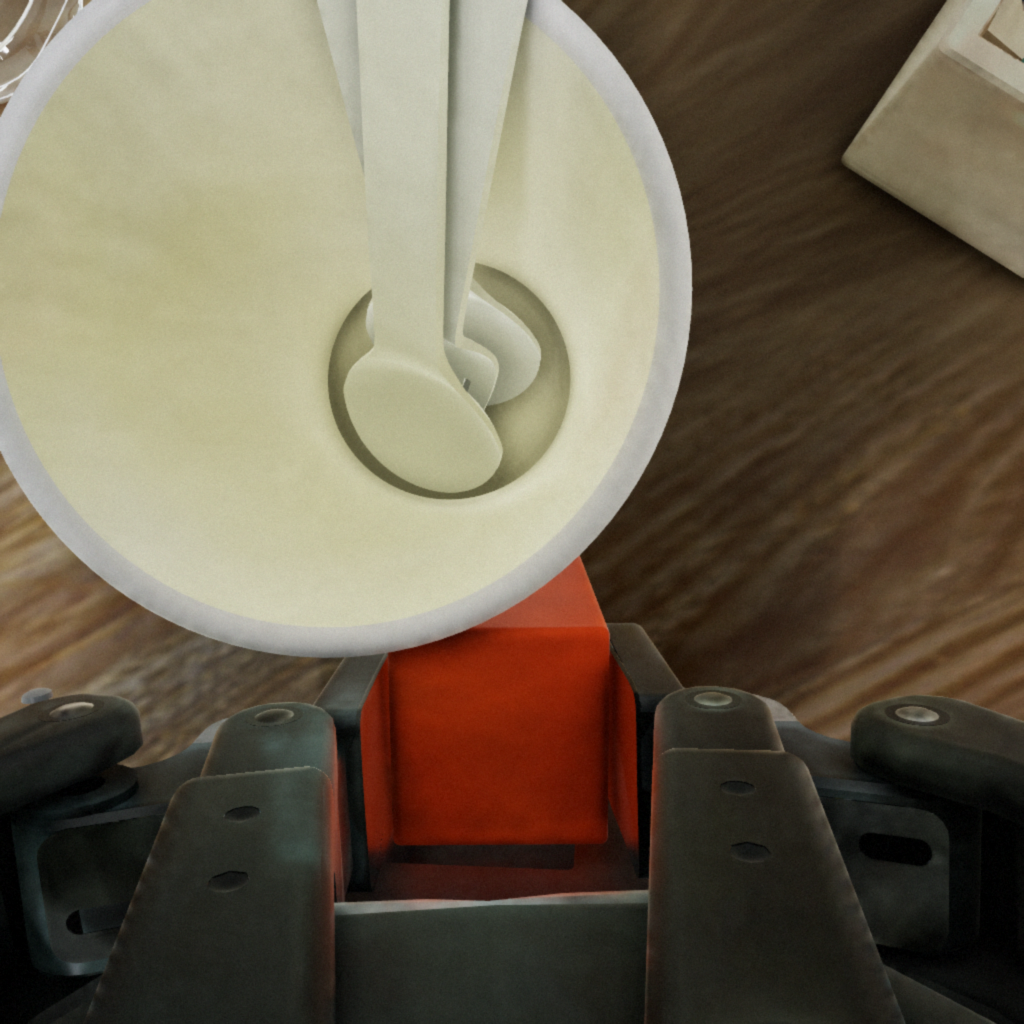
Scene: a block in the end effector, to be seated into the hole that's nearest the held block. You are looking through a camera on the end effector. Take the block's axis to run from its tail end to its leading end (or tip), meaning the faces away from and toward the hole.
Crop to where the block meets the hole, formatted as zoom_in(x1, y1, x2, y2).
zoom_in(200, 460, 670, 930)
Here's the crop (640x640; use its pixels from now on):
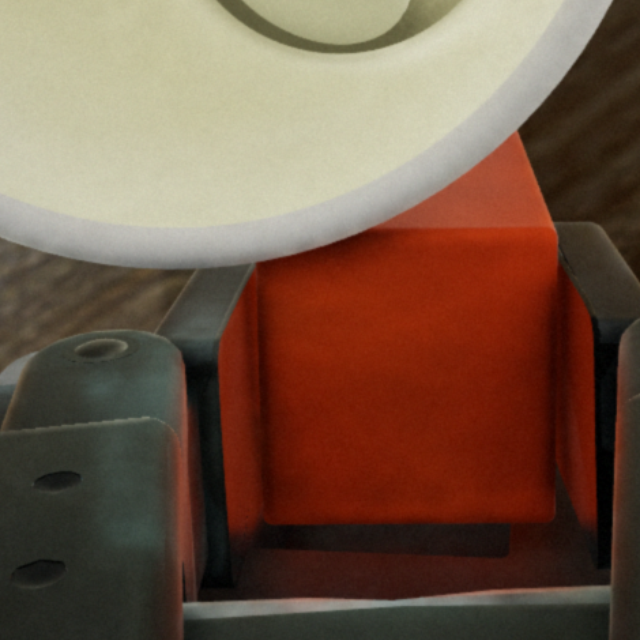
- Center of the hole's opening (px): (391, 440)
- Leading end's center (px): (412, 402)
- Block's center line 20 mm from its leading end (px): (410, 241)
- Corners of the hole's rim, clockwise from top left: (314, 362), (519, 368), (508, 558), (202, 546)
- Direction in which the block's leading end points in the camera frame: [0.01, 0.99, 0.15]
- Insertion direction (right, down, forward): [0.00, 1.00, 0.07]

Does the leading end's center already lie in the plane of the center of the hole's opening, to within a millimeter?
No
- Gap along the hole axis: 0.5 cm
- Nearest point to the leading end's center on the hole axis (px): (390, 396)

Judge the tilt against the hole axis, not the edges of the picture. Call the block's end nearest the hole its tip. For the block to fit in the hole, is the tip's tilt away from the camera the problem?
Yes

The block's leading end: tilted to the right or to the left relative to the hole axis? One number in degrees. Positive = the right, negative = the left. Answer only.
0

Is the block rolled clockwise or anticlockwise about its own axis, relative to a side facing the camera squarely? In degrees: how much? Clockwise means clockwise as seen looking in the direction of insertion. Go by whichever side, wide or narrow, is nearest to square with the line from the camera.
Clockwise, 1°

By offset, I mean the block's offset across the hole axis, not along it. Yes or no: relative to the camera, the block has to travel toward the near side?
No

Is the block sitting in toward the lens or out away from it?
in

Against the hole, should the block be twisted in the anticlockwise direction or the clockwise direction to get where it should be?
clockwise

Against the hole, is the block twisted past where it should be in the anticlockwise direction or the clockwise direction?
anticlockwise
